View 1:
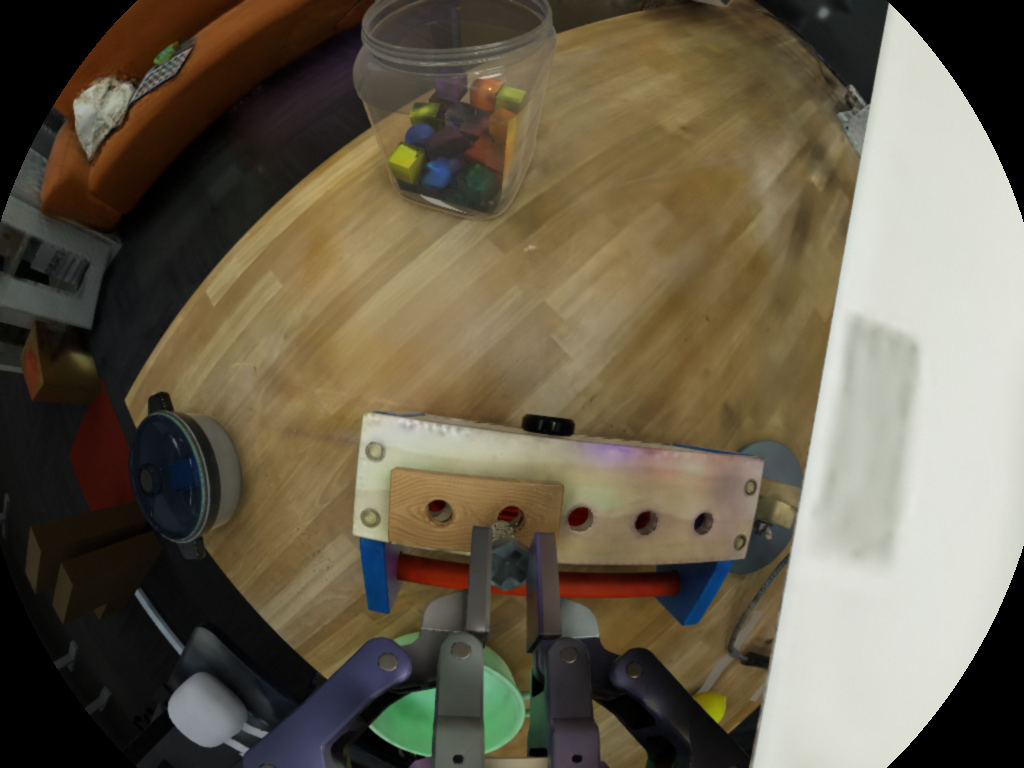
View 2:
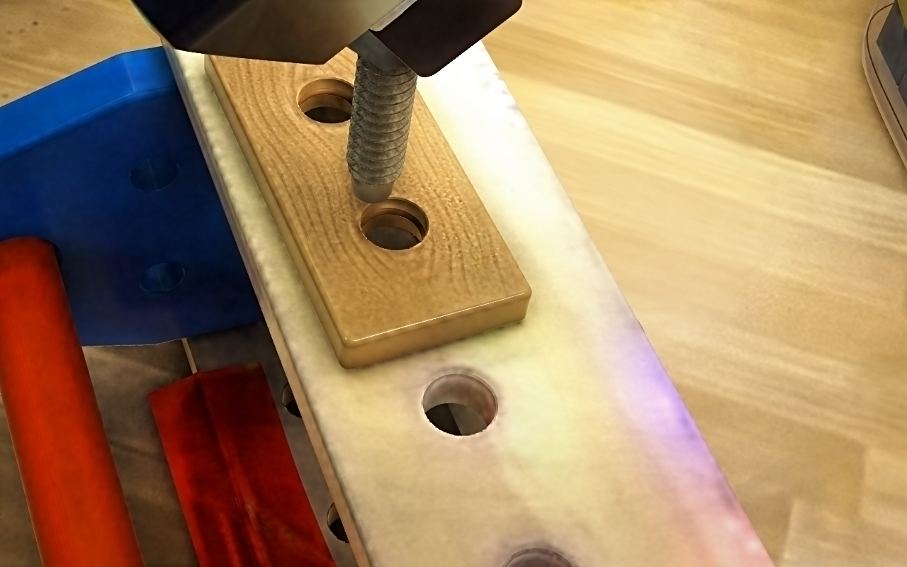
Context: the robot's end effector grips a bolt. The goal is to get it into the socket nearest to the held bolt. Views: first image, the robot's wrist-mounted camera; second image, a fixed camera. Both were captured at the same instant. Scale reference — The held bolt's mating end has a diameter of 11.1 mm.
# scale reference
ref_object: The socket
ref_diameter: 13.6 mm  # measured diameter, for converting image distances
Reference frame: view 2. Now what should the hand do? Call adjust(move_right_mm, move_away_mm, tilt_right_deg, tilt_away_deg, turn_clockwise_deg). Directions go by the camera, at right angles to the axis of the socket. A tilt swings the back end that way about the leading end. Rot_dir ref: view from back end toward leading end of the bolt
adjust(5.3, -3.5, -1, 0, 0)
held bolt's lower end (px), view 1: (500, 527)
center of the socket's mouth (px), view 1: (511, 519)
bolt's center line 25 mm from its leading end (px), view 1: (503, 544)
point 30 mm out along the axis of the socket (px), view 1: (516, 539)
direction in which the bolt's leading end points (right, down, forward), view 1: [-0.08, 0.08, 0.99]
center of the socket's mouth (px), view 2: (394, 223)
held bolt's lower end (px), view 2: (371, 189)
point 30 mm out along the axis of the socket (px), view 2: (407, 117)
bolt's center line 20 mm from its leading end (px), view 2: (380, 118)
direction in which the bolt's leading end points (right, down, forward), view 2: [-0.13, 0.61, 0.78]
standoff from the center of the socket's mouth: 5.4 mm
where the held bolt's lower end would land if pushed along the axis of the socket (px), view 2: (369, 207)
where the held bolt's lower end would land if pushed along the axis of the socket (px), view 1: (500, 524)
